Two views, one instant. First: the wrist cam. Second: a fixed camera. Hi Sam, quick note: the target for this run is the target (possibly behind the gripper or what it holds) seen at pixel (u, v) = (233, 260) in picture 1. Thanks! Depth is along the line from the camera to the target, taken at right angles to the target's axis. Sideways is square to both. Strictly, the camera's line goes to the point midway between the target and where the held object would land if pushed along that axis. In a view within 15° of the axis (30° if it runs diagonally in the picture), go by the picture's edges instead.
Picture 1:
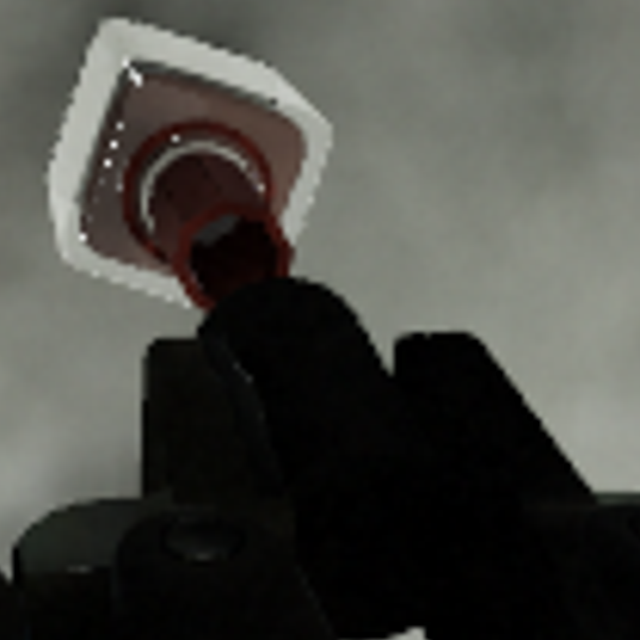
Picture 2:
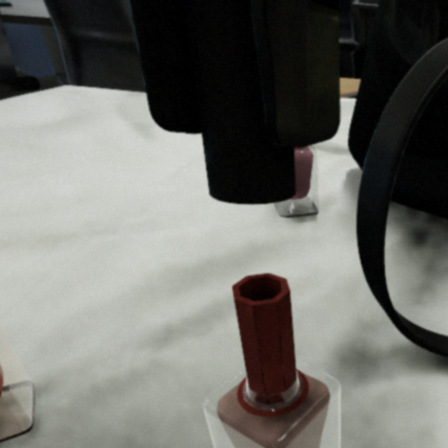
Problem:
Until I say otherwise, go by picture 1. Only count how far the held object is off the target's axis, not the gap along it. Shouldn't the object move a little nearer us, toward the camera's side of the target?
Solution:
Yes
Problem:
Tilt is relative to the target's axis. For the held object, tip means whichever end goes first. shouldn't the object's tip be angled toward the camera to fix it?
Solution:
no
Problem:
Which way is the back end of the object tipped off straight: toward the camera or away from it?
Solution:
The back end is tipped away from the camera.
